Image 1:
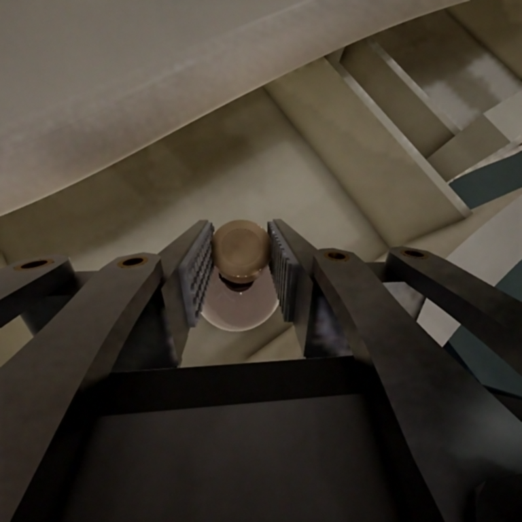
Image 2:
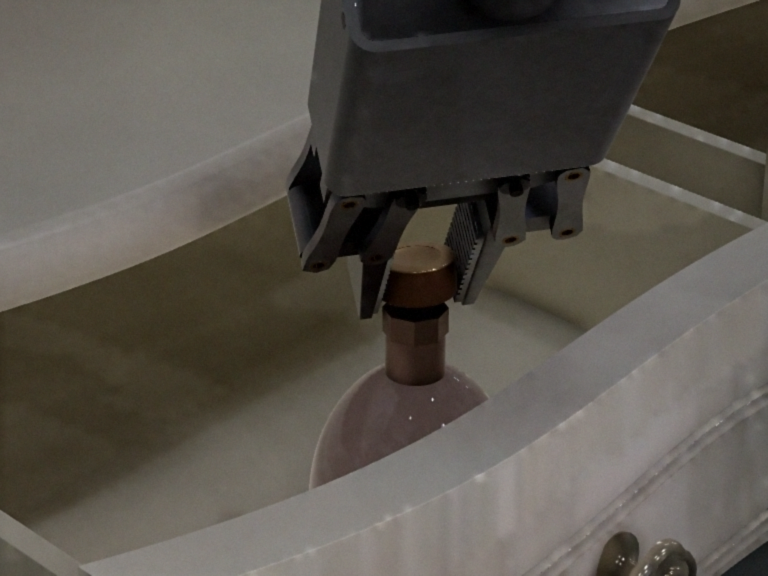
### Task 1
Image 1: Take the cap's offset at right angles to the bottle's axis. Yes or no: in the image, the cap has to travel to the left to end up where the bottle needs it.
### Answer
Yes
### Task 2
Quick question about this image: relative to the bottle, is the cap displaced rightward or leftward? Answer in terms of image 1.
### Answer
It's displaced rightward.
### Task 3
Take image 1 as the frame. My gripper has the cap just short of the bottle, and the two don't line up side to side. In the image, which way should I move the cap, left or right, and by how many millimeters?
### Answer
Left, 1.6 mm
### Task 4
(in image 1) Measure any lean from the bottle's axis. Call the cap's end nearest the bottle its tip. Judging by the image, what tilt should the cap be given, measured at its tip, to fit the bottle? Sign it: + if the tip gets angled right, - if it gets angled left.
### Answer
-2°
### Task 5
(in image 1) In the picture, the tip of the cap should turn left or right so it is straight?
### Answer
left
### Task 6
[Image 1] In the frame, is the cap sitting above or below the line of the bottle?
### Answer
Above
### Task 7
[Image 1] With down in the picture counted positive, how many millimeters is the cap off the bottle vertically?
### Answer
-4.9 mm
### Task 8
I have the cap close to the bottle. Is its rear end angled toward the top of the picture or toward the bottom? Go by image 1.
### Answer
Top
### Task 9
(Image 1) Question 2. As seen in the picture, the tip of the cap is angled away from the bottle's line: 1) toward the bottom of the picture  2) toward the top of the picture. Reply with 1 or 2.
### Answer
1
